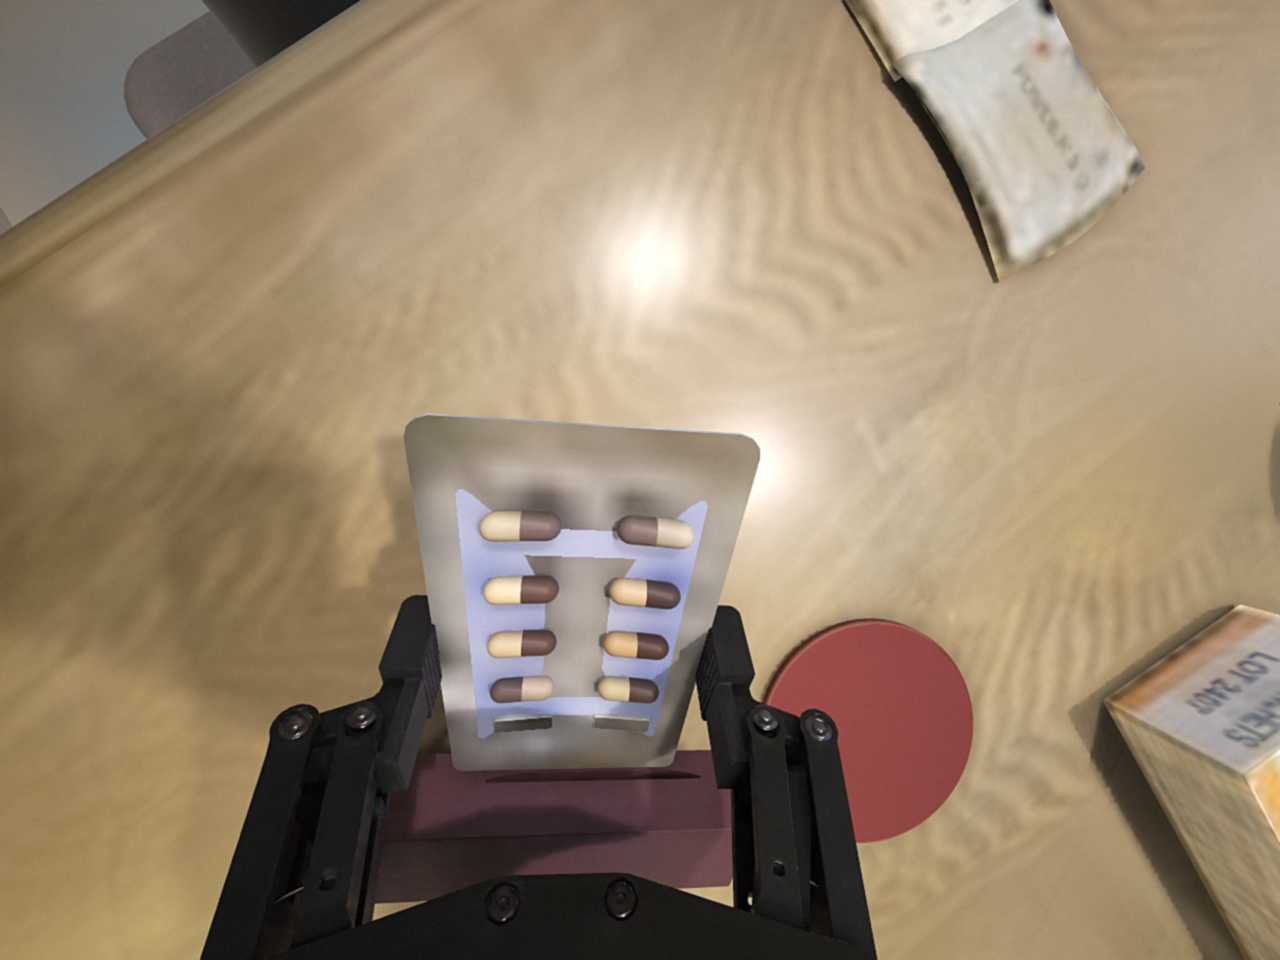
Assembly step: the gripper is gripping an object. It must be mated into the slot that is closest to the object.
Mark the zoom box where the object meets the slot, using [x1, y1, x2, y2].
[320, 330, 950, 960]
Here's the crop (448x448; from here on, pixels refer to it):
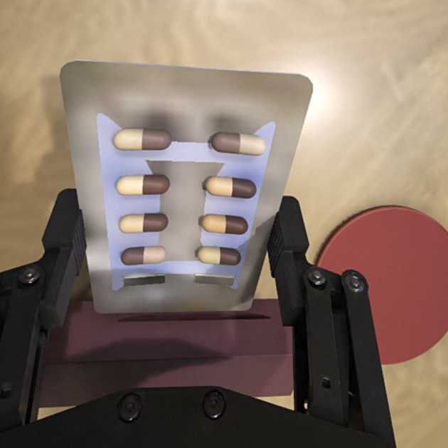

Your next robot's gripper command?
Tilt the object's tail end 3° further from the camera, pivoting on its leading end. Move the object 8.6 mm to the right. Then slide it straight in.

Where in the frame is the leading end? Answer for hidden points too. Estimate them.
[174, 311]

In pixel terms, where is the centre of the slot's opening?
[196, 317]

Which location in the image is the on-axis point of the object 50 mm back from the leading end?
[180, 229]

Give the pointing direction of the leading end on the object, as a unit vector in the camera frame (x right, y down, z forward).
[-0.12, 0.82, 0.56]

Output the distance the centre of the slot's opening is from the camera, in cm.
17.2 cm

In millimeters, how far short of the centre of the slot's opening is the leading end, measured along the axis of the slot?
3.1 mm

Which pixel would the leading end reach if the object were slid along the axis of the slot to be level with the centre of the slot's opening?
[174, 316]
